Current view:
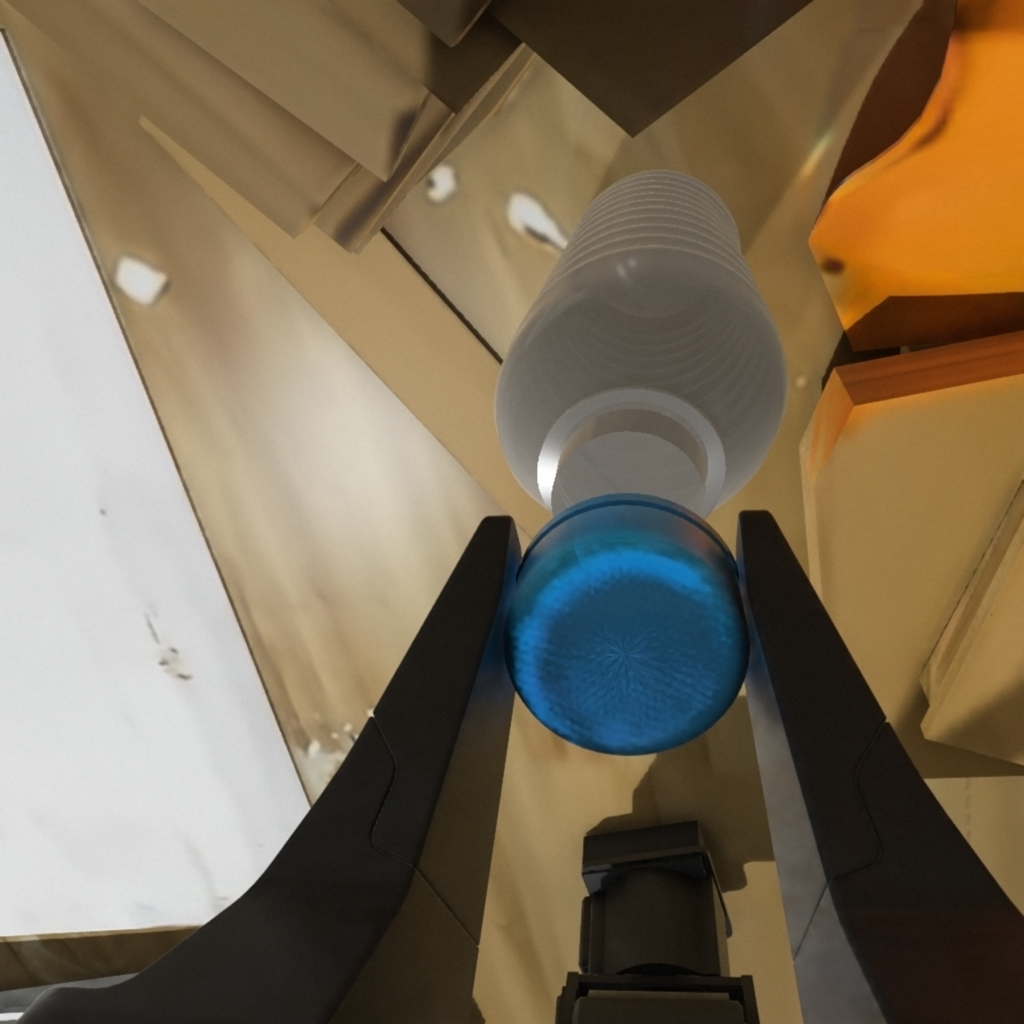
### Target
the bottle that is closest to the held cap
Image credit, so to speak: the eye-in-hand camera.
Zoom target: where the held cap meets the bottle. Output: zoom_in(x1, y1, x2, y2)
zoom_in(450, 350, 880, 780)
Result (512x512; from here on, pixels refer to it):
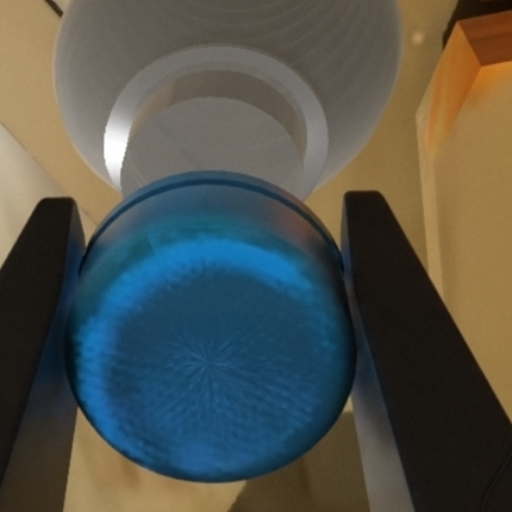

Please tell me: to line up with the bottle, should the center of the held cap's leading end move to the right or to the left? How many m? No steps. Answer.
left, 0.0002 m

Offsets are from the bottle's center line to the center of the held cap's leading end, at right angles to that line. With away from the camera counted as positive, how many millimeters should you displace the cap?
1.9 mm

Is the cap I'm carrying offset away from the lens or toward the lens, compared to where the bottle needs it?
It's offset toward the lens.

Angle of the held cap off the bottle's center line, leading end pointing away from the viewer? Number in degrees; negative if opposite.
9

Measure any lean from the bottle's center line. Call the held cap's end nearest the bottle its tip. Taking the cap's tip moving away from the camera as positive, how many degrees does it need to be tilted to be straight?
-9°

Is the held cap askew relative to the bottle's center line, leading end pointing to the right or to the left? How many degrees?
right, 1°

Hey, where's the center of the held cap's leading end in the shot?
(211, 299)

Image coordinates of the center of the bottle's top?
(210, 179)

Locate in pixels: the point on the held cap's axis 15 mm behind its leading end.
(209, 357)

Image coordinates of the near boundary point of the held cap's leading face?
(212, 169)

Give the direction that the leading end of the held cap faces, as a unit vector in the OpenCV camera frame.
[0.12, -0.33, 0.94]

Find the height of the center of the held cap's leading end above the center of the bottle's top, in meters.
0.0338 m

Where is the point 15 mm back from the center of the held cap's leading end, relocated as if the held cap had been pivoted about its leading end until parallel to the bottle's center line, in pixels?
(210, 377)

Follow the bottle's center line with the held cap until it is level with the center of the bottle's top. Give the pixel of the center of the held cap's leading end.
(212, 168)

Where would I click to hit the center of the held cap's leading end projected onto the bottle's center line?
(209, 312)
